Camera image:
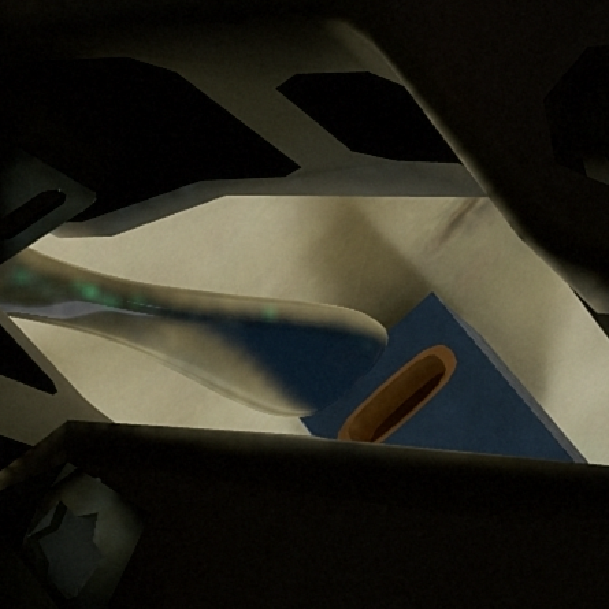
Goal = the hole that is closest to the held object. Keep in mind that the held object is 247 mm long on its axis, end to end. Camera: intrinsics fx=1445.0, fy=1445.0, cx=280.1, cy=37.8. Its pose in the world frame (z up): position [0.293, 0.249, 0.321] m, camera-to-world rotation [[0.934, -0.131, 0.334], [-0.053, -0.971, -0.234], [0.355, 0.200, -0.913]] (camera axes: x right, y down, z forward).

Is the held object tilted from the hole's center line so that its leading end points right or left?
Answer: Right
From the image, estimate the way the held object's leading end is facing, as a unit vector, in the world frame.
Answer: [0.64, -0.50, -0.58]
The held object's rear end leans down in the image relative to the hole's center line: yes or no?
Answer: Yes
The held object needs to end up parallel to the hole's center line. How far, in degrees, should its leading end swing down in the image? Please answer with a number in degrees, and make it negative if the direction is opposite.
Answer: +8
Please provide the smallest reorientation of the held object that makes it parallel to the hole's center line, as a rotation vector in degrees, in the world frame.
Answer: [-6, 0, -6]
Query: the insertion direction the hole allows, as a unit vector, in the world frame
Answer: [0.59, -0.62, -0.52]
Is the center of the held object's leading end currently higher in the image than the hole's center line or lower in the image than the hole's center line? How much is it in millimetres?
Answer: Lower, 5.0 mm
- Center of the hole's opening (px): (396, 400)
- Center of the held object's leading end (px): (354, 372)
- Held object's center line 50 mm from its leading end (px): (230, 343)
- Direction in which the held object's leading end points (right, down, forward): [0.42, 0.29, 0.86]
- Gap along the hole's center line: 42.8 mm
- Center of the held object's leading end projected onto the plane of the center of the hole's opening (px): (428, 421)
